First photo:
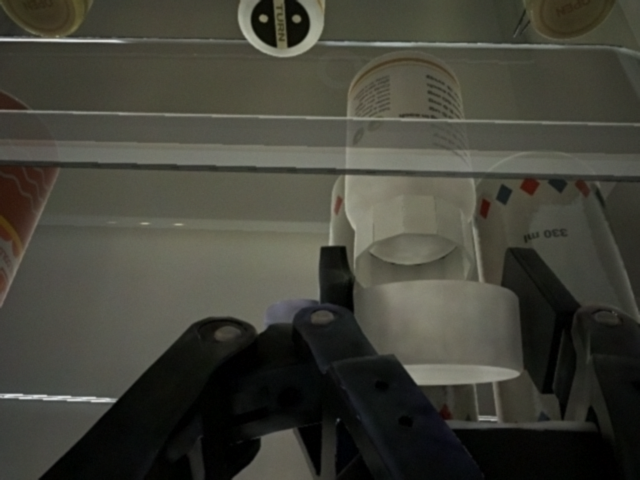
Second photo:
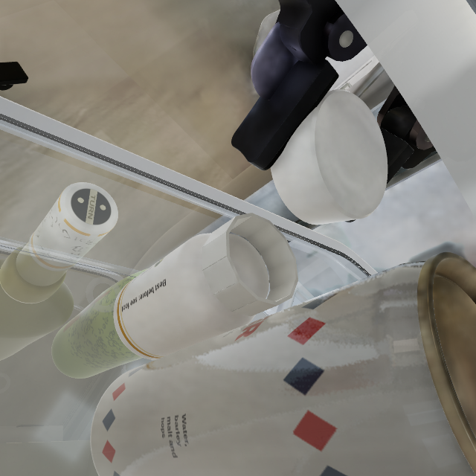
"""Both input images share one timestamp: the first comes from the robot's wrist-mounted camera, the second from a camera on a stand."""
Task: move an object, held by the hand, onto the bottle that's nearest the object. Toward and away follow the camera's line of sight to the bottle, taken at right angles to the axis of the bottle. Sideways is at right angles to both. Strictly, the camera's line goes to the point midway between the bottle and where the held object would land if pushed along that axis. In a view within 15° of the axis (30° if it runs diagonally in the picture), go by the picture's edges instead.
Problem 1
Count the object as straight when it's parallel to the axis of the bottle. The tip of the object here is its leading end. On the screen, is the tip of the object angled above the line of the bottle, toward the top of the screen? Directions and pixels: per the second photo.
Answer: Yes

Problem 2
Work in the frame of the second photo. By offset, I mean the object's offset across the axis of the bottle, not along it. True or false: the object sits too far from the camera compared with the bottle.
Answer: True

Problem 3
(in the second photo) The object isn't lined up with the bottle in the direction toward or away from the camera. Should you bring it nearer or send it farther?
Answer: Nearer

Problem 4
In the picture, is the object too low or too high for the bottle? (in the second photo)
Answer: It's too high in the picture.

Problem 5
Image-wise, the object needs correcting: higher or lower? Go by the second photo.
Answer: Lower

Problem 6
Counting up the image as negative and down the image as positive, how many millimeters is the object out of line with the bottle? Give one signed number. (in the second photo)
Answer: -20.4 mm

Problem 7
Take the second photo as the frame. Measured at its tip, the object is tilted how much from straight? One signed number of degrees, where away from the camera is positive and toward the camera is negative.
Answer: +11°

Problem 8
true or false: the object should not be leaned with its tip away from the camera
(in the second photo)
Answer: true

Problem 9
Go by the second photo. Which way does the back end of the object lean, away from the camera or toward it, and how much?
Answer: Toward the camera, 11 degrees.
